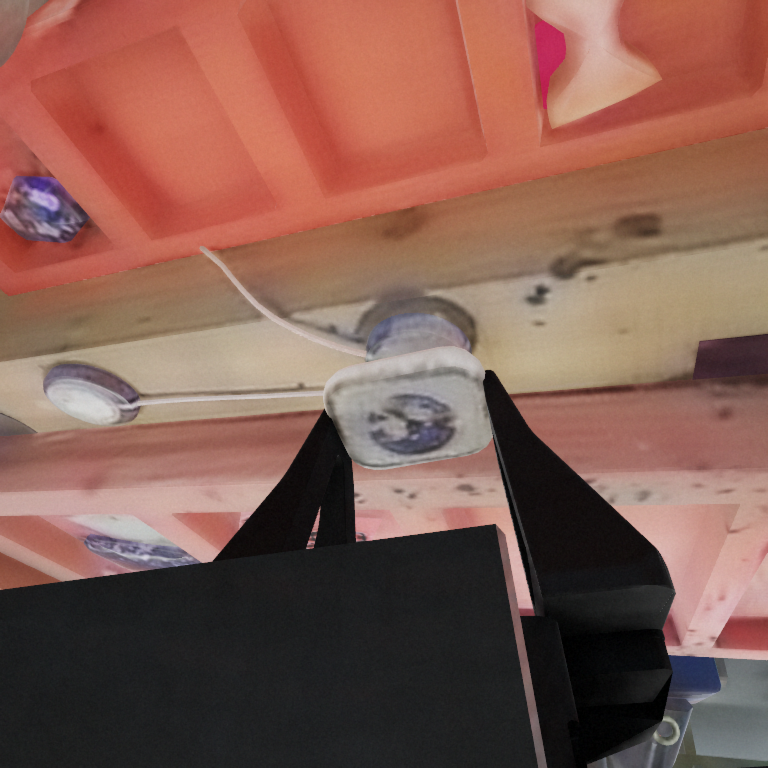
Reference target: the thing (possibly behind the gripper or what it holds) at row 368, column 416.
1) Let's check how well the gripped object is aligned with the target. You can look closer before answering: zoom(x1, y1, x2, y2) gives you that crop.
zoom(310, 260, 540, 490)
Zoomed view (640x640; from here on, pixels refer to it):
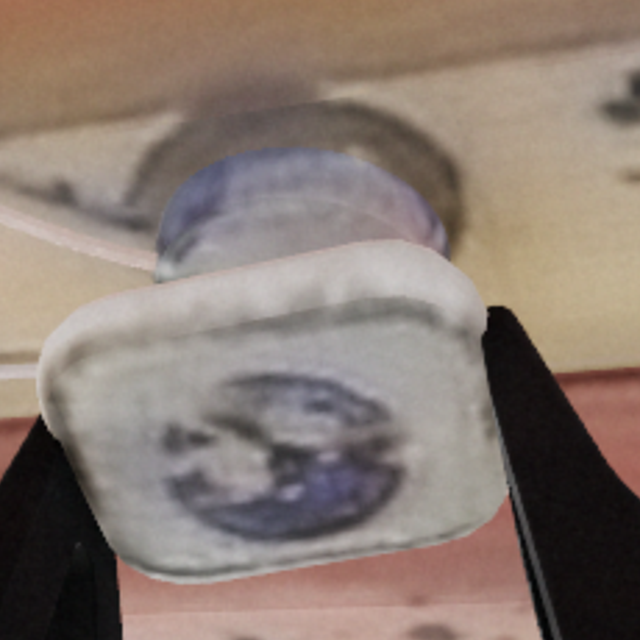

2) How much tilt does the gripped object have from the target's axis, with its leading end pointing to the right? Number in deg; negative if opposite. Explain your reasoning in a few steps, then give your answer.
Leading end at (279, 386)
10 mm back along its center line: (281, 454)
If it were straight, that would be at (271, 465)
The difference has a component of 8.7 px to the right
At about 9.8 px/mm, that's 8.7 / 9.8 = 0.9 mm
Its back end leans asin(0.9 / 10) = 5° that way, so its leading end points to the left
So: -5

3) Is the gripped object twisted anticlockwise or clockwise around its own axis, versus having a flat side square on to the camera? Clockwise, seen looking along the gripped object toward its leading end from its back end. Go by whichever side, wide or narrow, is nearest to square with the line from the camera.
anticlockwise

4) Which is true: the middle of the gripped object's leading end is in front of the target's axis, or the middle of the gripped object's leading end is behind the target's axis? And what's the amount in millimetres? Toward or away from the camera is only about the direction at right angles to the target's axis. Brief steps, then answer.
Leading end at (279, 386), target at (296, 302)
Gap along the axis ≈ 18.9 mm
Pushed straight on, it lands at (293, 252)
Its miss has a component of 49.4 px toward the viewer
Scale that way ≈ 5.52 px/mm
Offset = 49.4 / 5.52 = 8.9 mm
So: 8.9 mm in front

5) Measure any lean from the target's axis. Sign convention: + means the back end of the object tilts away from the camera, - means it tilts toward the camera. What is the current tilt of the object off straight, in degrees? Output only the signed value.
-10

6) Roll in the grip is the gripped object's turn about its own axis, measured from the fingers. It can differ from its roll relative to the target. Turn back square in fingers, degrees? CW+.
+2°

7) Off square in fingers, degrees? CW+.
-2°
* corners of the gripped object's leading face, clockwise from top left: (31, 302), (449, 214), (506, 462), (139, 528)
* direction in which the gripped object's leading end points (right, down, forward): [0.02, -0.68, 0.74]
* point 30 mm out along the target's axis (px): (275, 520)
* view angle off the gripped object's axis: 44°
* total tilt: 12°
